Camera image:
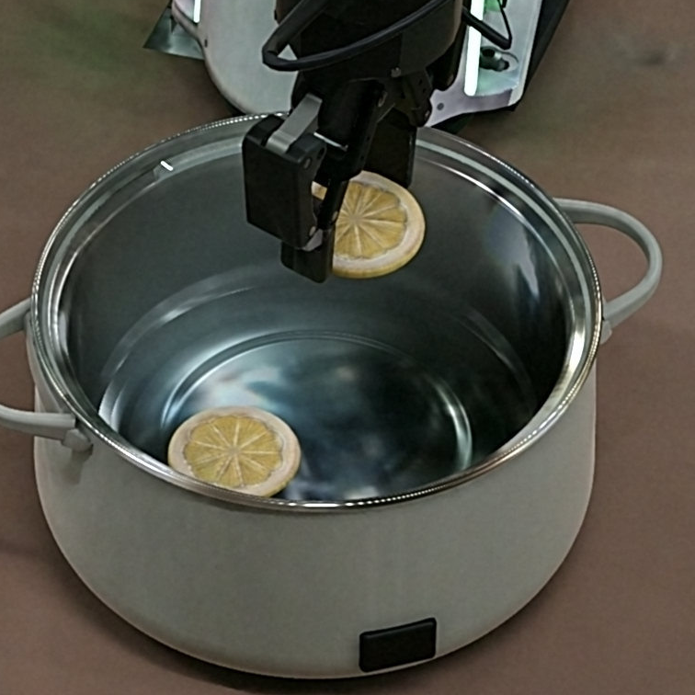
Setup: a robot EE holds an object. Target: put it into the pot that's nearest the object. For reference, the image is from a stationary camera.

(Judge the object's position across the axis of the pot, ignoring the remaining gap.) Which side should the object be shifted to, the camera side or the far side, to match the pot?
The camera side, 18.5 mm.

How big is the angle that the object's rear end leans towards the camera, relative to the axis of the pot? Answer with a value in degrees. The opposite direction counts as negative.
4.2
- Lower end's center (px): [353, 226]
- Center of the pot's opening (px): [316, 315]
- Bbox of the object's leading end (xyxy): [283, 175, 423, 279]
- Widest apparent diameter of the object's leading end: 141 px
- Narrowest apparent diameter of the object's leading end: 102 px
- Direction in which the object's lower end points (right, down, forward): [-0.06, 0.65, 0.75]
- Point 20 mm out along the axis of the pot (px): [316, 282]
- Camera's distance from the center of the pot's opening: 156.3 cm
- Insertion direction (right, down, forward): [0.00, 0.71, 0.70]
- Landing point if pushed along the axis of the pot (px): [351, 286]
